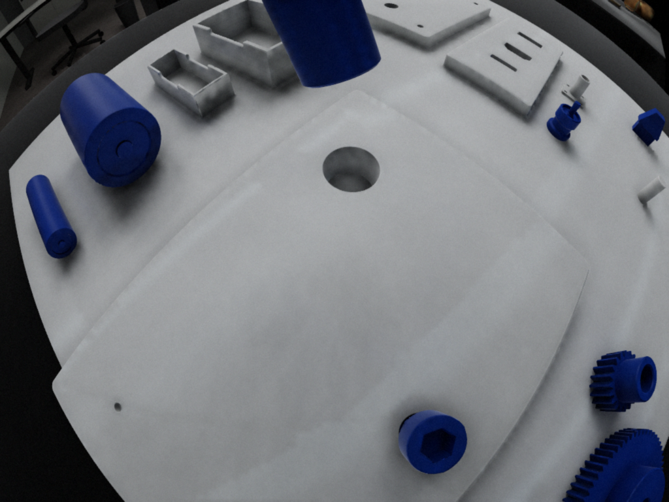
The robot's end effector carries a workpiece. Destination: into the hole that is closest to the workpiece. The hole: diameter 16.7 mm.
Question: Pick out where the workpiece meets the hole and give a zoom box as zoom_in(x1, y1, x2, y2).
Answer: zoom_in(130, 0, 510, 380)
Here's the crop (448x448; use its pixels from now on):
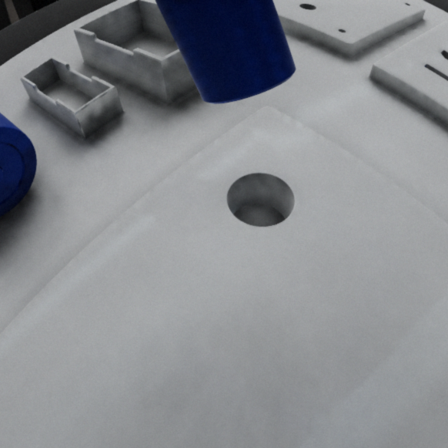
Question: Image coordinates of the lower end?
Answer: [249, 83]
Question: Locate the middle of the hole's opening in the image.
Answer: [260, 198]
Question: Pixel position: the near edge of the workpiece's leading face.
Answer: [240, 100]
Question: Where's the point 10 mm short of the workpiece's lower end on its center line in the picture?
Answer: [227, 29]
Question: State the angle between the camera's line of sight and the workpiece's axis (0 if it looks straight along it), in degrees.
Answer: 74.8°
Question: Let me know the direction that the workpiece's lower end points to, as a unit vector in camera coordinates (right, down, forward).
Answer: [0.34, 0.61, 0.72]
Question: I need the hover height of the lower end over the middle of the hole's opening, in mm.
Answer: 37 mm
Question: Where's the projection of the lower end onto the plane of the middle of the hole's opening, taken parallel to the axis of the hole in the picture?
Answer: [245, 210]
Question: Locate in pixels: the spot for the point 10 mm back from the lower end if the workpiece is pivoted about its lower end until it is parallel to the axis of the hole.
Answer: [250, 31]
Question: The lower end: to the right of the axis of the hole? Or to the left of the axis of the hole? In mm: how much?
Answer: Left, 4 mm
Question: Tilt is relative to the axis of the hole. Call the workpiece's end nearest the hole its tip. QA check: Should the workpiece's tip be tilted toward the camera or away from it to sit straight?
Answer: The tip should be tilted 17.1° away from the camera.
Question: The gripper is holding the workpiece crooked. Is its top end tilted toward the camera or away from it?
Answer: away
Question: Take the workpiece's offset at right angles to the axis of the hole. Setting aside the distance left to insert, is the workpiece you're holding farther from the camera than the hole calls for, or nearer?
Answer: Nearer
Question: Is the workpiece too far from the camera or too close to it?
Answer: Too close to the camera, by 4 mm.
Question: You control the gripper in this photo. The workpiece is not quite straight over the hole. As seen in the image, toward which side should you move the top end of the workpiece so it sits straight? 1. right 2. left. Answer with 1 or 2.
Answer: 1
